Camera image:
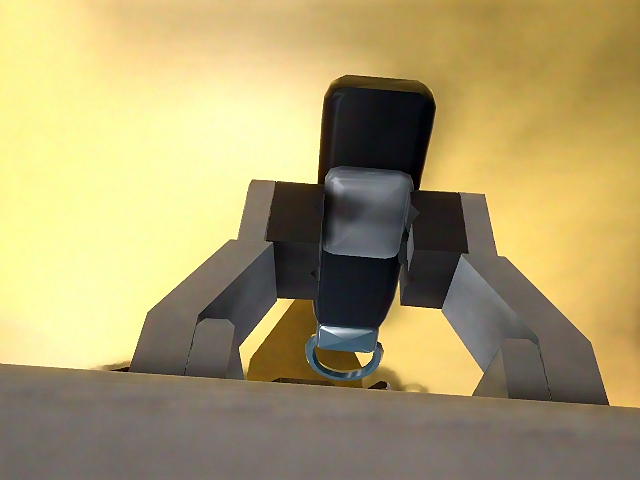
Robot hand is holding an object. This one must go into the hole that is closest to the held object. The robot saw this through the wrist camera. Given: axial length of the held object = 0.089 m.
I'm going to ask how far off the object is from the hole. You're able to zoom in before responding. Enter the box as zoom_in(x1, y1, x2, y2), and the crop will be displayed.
zoom_in(180, 160, 500, 480)
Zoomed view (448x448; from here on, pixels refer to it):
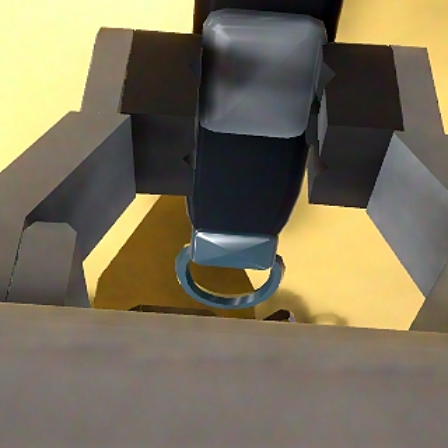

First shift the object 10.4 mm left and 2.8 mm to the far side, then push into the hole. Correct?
Yes. It's already straight, so go ahead.
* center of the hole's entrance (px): (172, 323)
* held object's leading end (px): (224, 305)
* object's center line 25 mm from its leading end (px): (235, 226)
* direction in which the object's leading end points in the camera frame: [-0.05, 0.74, 0.67]
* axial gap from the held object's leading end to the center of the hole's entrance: 13.0 mm
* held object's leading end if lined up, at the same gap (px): (174, 289)
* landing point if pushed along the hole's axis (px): (220, 339)
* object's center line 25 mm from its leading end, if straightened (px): (234, 228)
